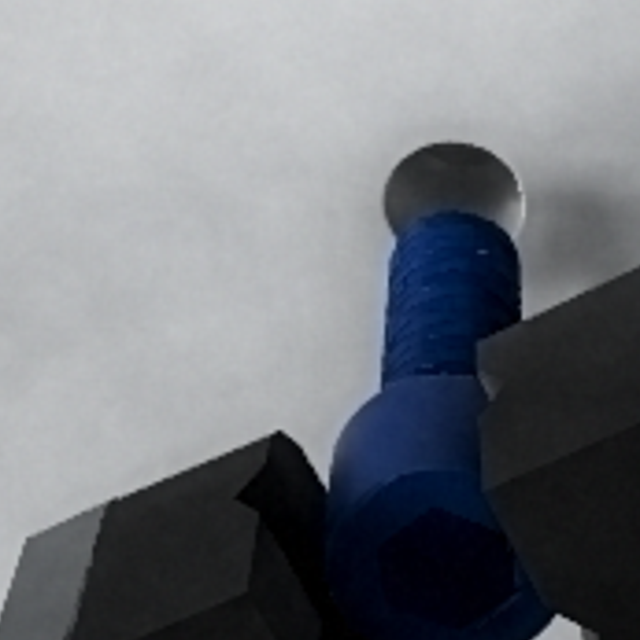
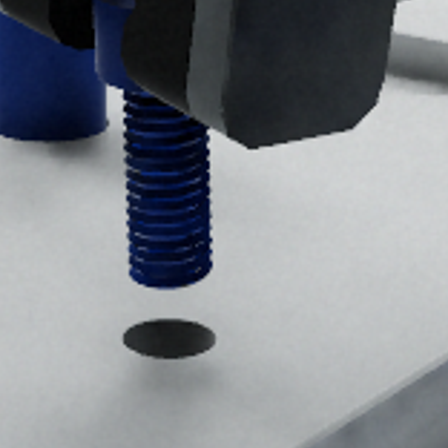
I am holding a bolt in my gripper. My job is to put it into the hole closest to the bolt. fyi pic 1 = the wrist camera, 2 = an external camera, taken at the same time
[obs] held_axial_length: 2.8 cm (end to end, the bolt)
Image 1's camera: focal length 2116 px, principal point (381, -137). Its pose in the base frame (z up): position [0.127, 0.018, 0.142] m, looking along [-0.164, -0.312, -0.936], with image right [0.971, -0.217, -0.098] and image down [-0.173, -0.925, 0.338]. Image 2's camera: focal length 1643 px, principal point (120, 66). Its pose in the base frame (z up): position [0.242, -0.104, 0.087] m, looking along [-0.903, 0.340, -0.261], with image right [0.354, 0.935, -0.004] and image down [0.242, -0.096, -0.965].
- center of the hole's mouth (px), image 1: (453, 205)
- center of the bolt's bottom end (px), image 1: (455, 261)
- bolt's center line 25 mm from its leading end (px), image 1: (448, 527)
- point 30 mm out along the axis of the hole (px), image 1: (416, 485)
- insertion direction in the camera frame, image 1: [0.10, -0.34, 0.94]
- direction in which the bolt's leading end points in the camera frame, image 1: [0.05, -0.38, 0.93]
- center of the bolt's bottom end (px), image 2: (170, 272)
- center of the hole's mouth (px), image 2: (169, 337)
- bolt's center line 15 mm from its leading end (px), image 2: (166, 126)
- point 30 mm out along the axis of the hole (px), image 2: (170, 39)
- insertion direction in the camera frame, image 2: [0.00, 0.97, 0.26]
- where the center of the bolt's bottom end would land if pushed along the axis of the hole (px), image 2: (170, 339)
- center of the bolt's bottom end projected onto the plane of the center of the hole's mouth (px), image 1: (462, 206)

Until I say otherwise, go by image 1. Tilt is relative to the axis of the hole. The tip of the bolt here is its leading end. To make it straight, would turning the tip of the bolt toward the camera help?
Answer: No

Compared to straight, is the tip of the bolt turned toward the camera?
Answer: Yes

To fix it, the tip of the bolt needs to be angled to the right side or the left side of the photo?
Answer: It needs to be angled to the right side.

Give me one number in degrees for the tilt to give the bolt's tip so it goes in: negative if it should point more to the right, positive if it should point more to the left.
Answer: -3°
